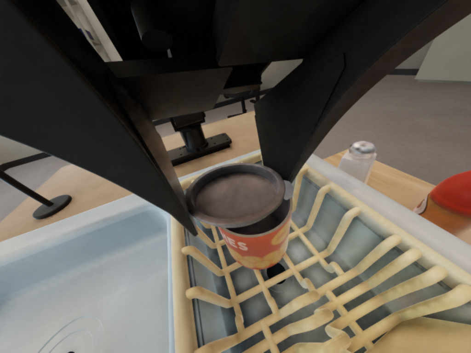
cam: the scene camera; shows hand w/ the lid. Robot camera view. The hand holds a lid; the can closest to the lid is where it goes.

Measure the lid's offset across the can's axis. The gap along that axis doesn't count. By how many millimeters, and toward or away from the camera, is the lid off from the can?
3.9 mm toward the camera.
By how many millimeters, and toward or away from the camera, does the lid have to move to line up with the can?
3.9 mm away from the camera.
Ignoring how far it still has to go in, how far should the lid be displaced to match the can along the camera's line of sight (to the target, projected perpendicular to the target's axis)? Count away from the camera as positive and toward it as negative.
+3.9 mm
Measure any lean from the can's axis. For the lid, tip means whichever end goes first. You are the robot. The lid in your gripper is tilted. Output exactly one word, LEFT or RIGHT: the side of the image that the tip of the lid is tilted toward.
LEFT
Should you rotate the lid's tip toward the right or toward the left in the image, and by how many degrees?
Toward the right, 3°
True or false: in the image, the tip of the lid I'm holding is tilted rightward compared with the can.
False
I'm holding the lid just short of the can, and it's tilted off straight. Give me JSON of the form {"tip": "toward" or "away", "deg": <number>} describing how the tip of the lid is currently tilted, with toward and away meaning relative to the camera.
{"tip": "toward", "deg": 7}
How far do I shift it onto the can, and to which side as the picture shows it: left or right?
9.9 mm to the right
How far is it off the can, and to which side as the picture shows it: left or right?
9.9 mm to the left
